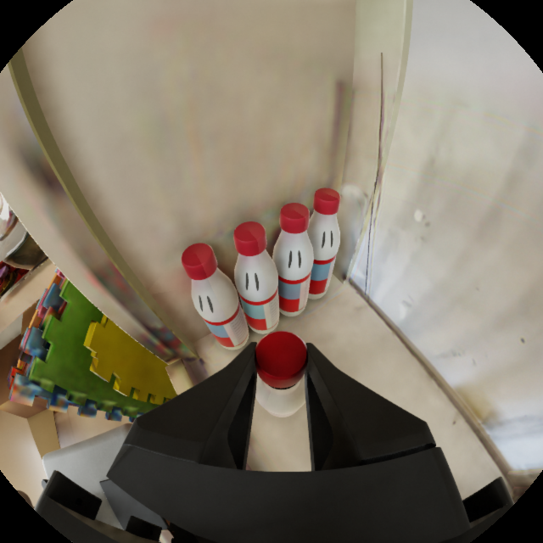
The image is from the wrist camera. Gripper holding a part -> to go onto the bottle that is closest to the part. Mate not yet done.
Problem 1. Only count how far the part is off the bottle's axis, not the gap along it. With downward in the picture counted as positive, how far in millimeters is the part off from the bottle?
-2.1 mm

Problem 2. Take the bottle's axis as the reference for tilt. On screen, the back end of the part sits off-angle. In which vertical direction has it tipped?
Up

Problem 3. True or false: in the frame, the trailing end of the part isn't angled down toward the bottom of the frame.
True
